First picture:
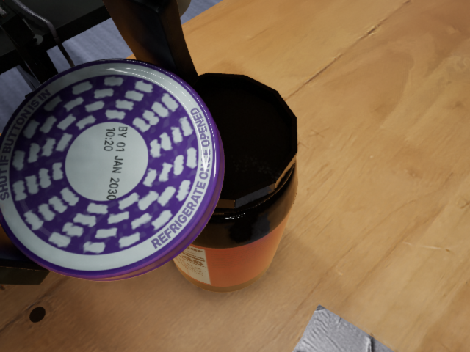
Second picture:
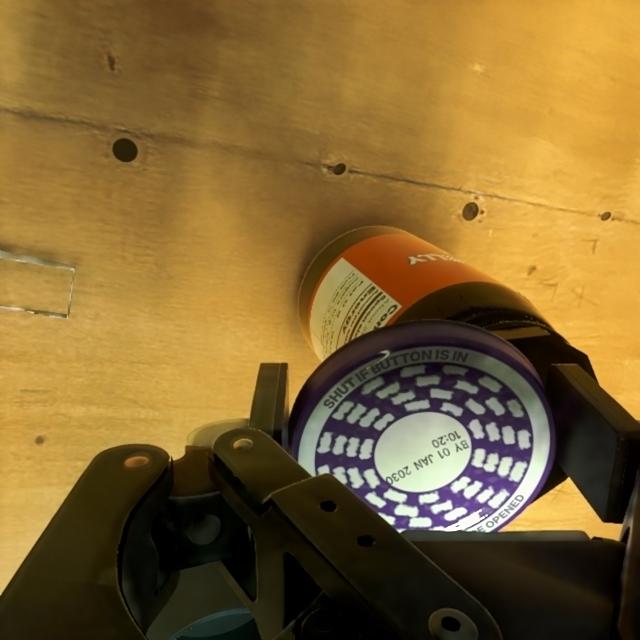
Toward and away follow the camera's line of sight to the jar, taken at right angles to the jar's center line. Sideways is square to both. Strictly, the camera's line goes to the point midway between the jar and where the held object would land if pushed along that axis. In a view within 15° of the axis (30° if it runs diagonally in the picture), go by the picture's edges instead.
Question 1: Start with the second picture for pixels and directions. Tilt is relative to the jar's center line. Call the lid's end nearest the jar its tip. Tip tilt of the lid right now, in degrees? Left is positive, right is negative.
-13°
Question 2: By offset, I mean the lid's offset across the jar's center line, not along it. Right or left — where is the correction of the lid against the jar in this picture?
Right
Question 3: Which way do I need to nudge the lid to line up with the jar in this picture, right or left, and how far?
Right, 20.5 mm
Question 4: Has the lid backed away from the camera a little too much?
No
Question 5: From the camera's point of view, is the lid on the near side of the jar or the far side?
The near side.
